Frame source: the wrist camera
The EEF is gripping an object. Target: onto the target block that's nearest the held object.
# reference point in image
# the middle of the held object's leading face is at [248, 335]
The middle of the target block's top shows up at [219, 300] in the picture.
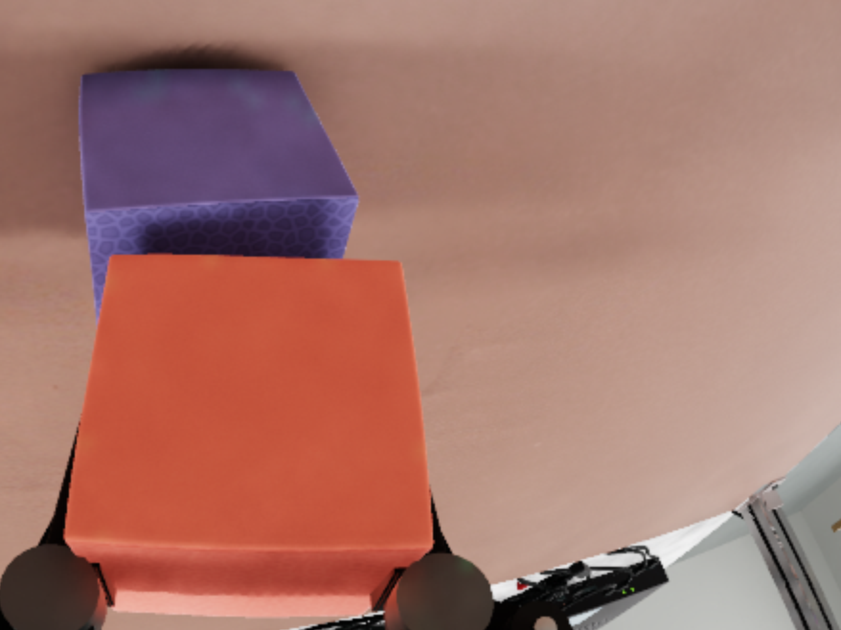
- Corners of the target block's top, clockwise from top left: [83, 211], [361, 196], [318, 365], [102, 386]
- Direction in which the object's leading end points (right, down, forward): [0.00, -0.82, 0.57]
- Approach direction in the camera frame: [-0.20, -0.74, 0.64]
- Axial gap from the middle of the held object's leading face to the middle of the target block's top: 9.7 mm
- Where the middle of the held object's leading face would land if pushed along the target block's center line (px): [240, 305]
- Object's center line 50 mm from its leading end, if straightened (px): [296, 528]
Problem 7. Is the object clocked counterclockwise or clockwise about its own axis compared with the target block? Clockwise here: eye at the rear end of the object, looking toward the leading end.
Counterclockwise
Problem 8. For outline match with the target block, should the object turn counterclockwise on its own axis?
No
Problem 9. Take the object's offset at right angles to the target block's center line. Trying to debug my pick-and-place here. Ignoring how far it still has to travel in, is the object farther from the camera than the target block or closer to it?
Farther
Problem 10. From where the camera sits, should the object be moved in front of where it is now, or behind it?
in front
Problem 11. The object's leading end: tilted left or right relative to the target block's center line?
Right
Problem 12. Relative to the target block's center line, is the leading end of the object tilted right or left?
Right
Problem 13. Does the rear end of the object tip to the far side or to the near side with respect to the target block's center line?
Far side
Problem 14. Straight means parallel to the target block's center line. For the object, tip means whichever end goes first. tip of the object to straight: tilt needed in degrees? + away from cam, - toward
+5°
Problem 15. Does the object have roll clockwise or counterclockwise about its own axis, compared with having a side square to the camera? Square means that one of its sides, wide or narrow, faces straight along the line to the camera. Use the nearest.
Clockwise
